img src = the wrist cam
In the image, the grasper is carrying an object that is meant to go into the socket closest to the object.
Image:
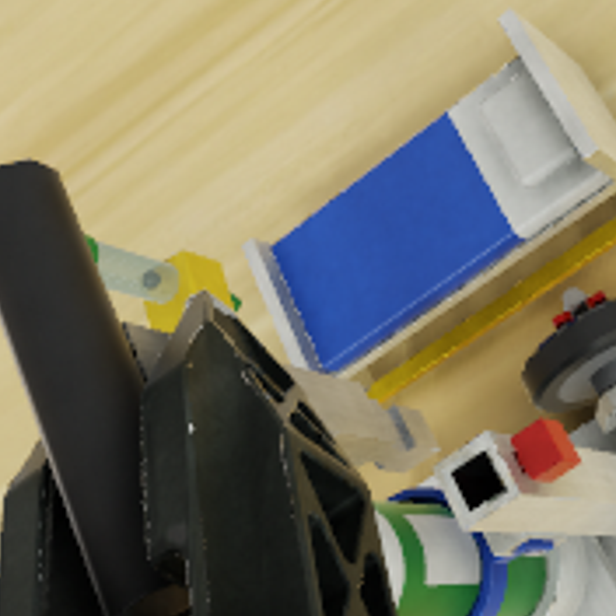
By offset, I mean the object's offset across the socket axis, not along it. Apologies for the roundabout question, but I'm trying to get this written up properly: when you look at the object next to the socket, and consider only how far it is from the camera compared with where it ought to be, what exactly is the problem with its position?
It's too far from the camera
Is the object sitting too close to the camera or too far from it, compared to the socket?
Too far
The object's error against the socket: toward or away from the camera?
Away
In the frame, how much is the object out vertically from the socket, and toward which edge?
6 mm, toward the top edge
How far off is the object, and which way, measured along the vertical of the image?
6 mm toward the top
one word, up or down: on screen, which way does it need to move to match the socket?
down
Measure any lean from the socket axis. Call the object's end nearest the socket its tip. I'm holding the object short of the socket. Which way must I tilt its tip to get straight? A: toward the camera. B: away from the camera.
A
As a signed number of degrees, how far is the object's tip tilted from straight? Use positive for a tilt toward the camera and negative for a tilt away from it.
-5.2°
